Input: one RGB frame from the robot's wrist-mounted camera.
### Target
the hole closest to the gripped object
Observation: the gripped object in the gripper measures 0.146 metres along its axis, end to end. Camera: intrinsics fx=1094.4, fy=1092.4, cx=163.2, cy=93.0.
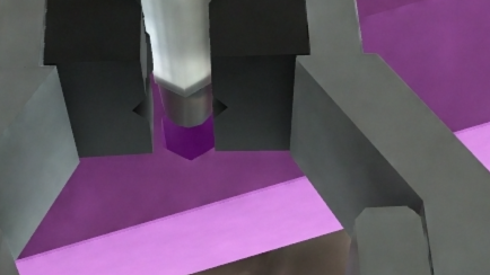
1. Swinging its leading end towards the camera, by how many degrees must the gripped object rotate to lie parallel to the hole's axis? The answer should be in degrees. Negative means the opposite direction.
1

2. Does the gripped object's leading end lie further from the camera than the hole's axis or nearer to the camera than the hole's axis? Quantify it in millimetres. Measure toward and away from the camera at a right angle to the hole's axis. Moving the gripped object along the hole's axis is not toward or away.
Nearer, 7.6 mm

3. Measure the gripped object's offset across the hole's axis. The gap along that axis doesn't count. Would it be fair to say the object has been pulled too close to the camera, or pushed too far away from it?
pulled
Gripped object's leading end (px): [188, 106]
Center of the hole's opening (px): [189, 130]
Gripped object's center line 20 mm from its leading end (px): [181, 40]
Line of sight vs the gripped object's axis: 22°
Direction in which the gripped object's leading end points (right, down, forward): [0.06, 0.39, 0.92]
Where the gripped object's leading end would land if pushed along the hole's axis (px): [195, 175]
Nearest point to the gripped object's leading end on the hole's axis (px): [182, 55]
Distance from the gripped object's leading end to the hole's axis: 7.6 mm
